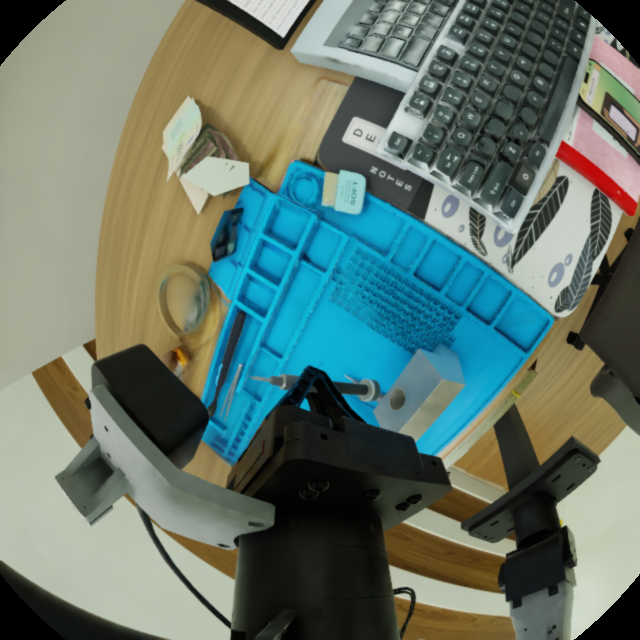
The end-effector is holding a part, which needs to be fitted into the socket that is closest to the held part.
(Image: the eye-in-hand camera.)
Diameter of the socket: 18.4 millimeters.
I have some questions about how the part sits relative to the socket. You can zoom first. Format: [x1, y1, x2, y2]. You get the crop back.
[310, 330, 430, 450]
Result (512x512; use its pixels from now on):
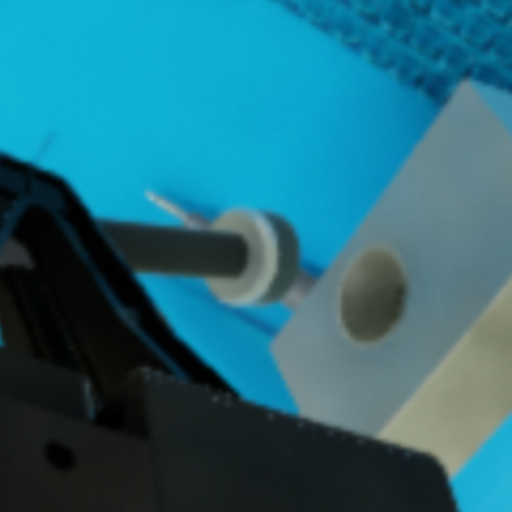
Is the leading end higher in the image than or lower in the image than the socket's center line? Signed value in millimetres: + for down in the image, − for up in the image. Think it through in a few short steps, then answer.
Leading end at (267, 258), socket at (371, 295)
Gap along the axis ≈ 29.3 mm
Pushed straight in, it lands at (387, 282)
Its miss has a component of 16.1 px up in the image
Scale that way ≈ 5.17 px/mm
Offset = 16.1 / 5.17 = 3.1 mm
Answer: -3.1
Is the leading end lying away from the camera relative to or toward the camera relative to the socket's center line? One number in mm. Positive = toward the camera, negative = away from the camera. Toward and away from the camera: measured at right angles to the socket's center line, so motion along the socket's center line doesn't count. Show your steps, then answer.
Leading end at (267, 258), socket at (371, 295)
Gap along the axis ≈ 29.3 mm
Pushed straight in, it lands at (387, 282)
Its miss has a component of 12.8 px toward the camera
Scale that way ≈ 3.4 px/mm
Offset = 12.8 / 3.4 = 3.8 mm
Answer: +3.8
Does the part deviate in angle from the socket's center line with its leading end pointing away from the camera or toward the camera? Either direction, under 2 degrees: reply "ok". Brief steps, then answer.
If it were straight, the part would be seen about 54° from end-on
It's seen about 44° from end-on
Its rear end leans 54 - 44 = 10° toward the camera, so its leading end points away from the camera
Answer: Away
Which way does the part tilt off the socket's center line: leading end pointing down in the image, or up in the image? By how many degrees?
Up, 5 degrees
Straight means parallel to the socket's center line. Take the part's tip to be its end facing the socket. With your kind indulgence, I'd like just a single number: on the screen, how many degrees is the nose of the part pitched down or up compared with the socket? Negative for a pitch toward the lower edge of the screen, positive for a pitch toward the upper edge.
+5°
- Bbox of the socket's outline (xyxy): [340, 249, 404, 342]
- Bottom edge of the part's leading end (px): (260, 305)
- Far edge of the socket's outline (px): (341, 289)
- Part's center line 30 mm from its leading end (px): (139, 248)
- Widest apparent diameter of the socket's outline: 95 px
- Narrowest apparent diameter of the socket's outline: 62 px
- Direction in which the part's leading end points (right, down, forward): [0.81, 0.22, 0.55]
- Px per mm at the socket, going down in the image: 5.1
